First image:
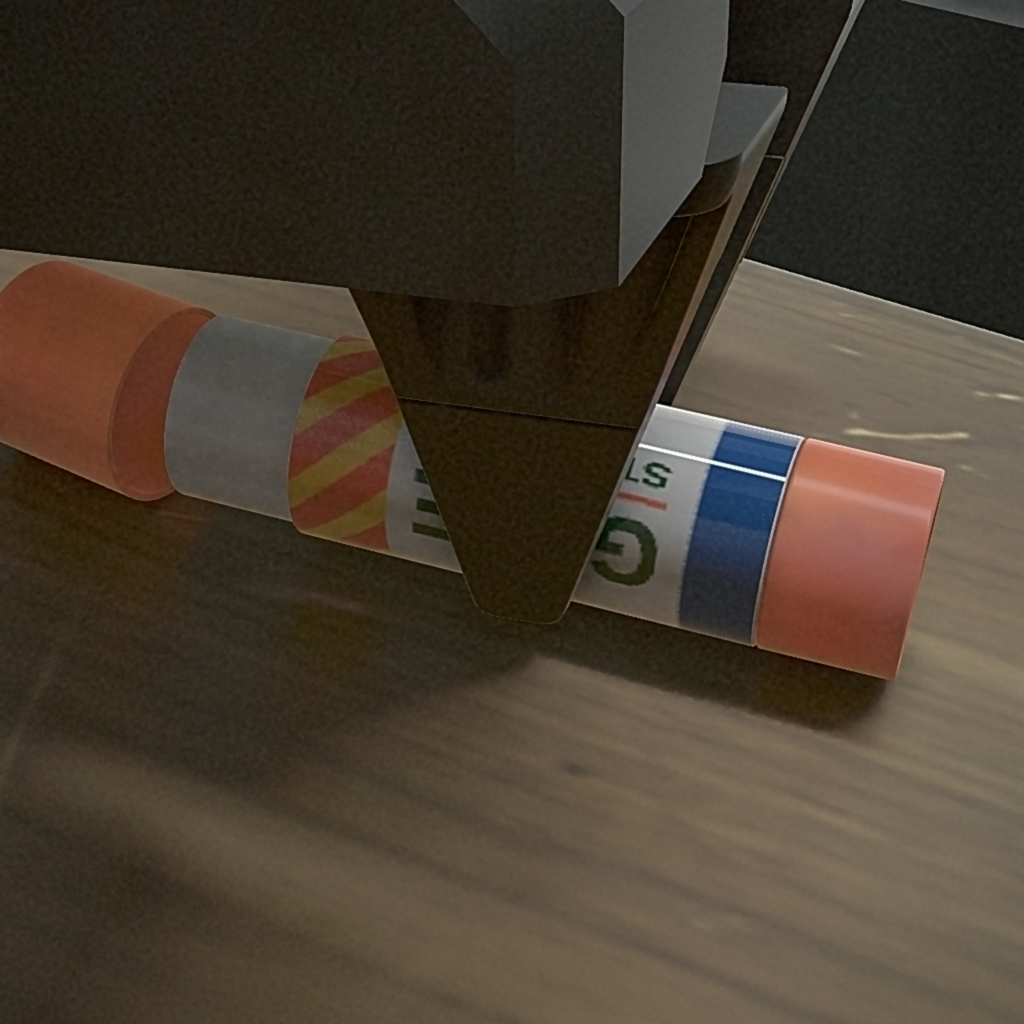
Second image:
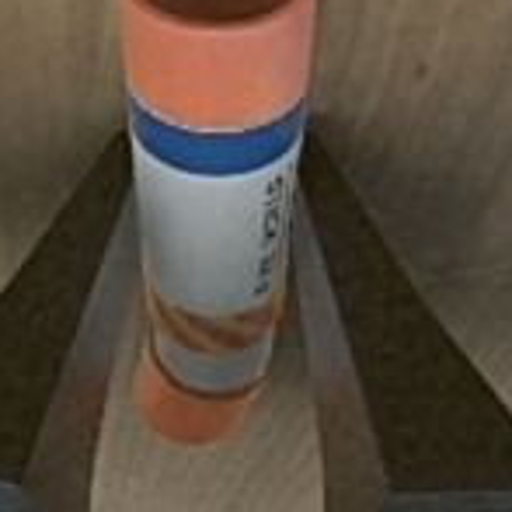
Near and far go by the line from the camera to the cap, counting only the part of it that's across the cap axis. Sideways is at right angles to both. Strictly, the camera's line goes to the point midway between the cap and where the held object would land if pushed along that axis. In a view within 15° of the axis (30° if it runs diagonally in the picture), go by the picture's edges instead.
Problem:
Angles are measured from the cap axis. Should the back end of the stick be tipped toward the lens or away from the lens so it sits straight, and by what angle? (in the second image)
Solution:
Away from the lens, 5°
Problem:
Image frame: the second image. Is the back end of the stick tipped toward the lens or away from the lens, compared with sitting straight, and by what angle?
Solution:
Toward the lens, 5°
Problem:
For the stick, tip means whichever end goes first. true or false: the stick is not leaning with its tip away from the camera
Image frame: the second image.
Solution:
false
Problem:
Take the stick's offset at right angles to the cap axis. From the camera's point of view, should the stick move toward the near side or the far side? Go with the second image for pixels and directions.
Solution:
Toward the far side.
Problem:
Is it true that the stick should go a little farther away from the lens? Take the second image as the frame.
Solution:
Yes
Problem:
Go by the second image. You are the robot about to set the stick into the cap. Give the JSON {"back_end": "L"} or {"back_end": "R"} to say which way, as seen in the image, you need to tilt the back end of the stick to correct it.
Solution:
{"back_end": "R"}
